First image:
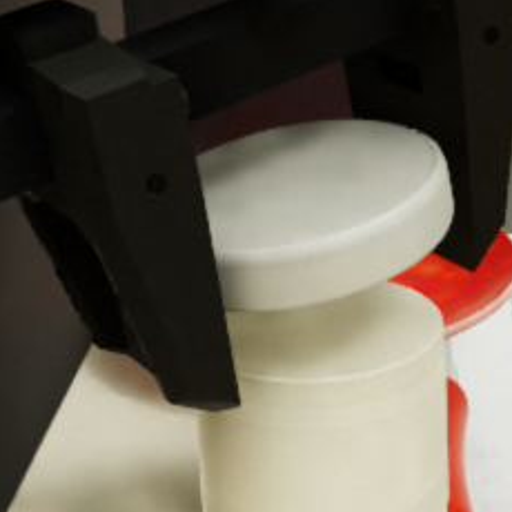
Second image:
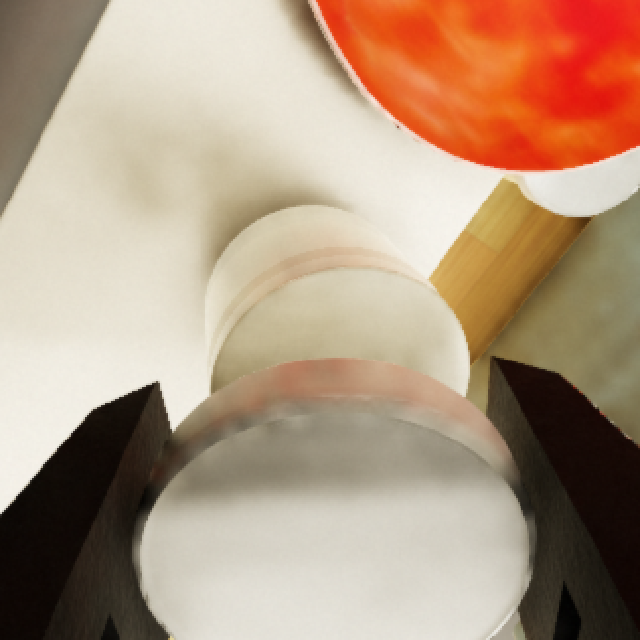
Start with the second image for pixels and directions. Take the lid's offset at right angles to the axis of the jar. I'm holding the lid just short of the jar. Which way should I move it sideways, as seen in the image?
Right.
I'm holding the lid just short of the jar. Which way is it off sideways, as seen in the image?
Left.
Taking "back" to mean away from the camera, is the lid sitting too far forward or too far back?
too far back
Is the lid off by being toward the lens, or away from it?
Away from the lens, 4.3 mm.
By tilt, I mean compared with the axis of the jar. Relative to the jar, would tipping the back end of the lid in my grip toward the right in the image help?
Yes
